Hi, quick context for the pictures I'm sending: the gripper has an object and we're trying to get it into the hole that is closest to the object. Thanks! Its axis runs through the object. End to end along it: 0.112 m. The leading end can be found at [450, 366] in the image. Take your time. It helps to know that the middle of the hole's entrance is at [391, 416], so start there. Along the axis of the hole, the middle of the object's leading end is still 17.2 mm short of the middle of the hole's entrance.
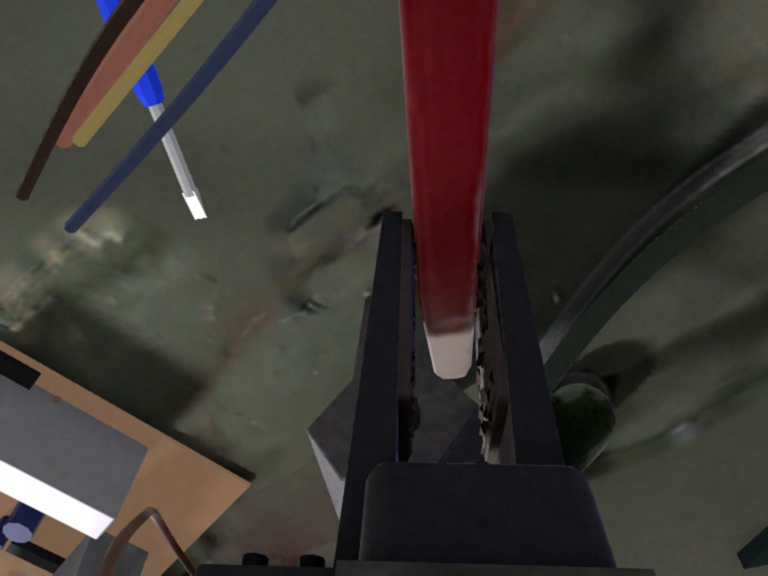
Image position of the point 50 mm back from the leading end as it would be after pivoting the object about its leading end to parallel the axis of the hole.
[409, 177]

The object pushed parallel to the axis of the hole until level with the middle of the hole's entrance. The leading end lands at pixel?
[462, 419]

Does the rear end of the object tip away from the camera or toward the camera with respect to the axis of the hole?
Toward

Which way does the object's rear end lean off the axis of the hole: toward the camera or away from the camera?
Toward

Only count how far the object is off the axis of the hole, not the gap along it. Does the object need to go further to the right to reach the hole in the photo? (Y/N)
N

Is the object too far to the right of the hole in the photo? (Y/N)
Y

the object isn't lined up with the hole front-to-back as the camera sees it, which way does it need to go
back, away from the camera

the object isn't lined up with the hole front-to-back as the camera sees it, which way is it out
forward, toward the camera
